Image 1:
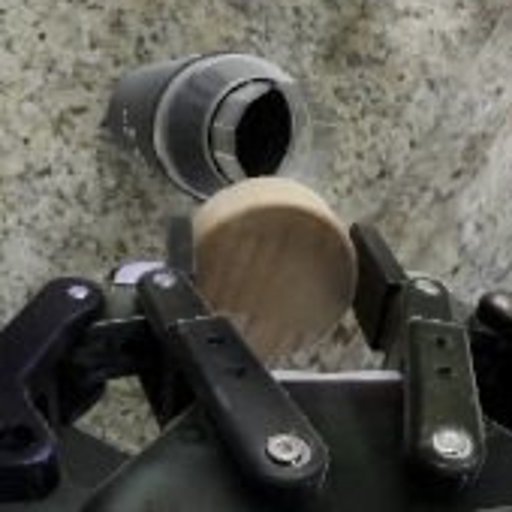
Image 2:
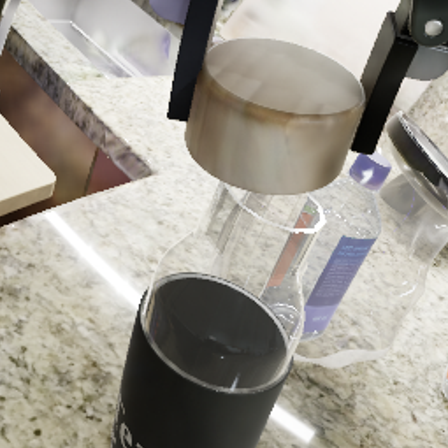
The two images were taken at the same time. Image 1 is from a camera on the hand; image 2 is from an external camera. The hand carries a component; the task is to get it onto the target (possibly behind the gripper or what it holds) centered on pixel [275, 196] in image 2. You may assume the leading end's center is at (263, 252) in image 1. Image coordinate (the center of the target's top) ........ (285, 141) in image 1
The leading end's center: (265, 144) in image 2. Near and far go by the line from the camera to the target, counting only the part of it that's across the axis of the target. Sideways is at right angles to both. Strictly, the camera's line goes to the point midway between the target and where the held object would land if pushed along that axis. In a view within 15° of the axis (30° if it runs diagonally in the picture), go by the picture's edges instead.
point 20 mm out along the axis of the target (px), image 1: (310, 147)
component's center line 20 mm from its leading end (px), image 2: (282, 82)
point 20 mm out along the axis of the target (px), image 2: (299, 149)
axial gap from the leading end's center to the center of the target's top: 29.2 mm
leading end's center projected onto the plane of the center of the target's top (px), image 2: (227, 227)
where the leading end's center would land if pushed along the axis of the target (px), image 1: (232, 230)
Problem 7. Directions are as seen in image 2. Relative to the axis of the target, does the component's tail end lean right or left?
left
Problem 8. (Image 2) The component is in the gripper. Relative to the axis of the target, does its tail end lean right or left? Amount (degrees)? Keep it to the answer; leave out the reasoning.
left, 11 degrees
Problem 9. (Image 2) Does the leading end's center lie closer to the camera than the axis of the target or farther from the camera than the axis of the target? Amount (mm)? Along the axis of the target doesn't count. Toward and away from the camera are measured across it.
closer, 35.6 mm
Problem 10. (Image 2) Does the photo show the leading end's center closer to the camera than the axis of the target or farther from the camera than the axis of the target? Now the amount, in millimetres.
closer, 35.6 mm
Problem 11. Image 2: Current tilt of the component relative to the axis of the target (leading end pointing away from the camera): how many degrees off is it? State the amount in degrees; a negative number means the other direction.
+11
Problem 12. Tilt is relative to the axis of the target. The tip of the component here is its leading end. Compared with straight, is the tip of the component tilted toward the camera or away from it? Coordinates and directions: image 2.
The tip is tilted 11° away from the camera.
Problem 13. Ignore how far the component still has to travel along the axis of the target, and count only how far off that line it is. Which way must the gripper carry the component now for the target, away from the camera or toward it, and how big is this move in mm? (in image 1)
Away from the camera, 4.9 mm.
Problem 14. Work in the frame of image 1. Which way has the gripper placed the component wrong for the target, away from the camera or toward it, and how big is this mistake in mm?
Toward the camera, 4.9 mm.
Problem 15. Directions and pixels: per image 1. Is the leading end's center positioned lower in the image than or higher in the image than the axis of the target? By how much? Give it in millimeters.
lower, 36.9 mm
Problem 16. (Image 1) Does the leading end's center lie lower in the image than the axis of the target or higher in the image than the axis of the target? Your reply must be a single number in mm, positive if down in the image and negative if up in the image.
+36.9
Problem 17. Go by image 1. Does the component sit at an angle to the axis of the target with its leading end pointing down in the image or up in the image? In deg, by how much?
up, 12 degrees
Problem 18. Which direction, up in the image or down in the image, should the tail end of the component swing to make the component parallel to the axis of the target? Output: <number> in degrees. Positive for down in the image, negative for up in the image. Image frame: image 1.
-12
